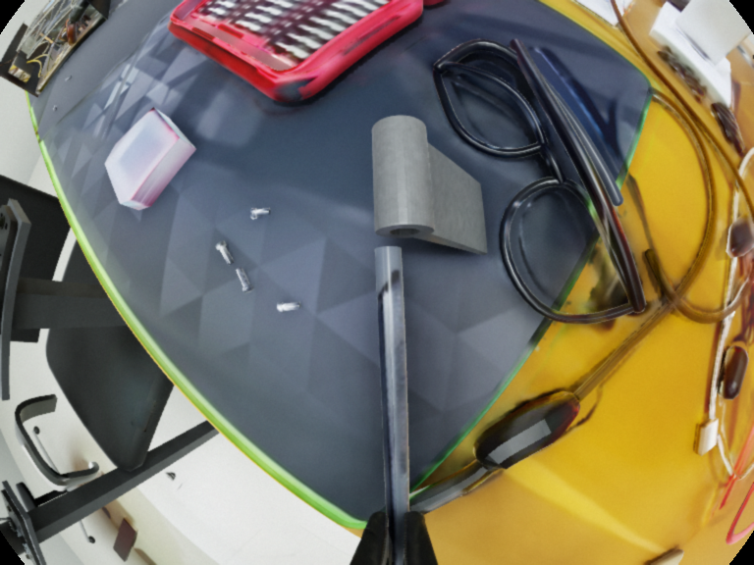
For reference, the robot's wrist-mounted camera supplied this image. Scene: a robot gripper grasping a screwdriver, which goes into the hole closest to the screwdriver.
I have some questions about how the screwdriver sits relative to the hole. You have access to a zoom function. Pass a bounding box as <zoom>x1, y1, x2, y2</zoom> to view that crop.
<zoom>290, 210, 450, 370</zoom>
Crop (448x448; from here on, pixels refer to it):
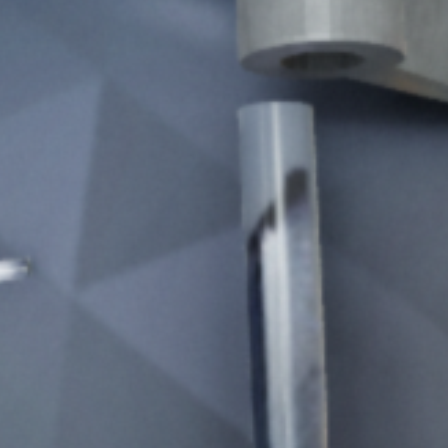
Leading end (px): (275, 108)
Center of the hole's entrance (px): (322, 61)
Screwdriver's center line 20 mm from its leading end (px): (284, 317)
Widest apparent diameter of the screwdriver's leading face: 74 px
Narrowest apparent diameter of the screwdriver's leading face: 14 px
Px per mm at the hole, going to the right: 10.8
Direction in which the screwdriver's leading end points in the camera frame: [-0.04, -1.00, 0.08]
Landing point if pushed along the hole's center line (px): (273, 72)
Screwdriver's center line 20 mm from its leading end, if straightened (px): (281, 317)
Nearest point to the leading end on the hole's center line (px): (324, 99)
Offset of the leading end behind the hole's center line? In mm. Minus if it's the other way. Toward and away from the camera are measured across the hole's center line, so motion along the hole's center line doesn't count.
+3.8
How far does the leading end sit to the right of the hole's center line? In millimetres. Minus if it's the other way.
-4.6
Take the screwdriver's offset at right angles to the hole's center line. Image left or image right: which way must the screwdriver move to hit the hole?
Image right
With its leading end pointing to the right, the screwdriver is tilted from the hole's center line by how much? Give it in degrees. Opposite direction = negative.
-1
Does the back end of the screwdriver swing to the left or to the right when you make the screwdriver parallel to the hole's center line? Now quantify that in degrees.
1 degree left
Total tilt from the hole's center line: 1 degree
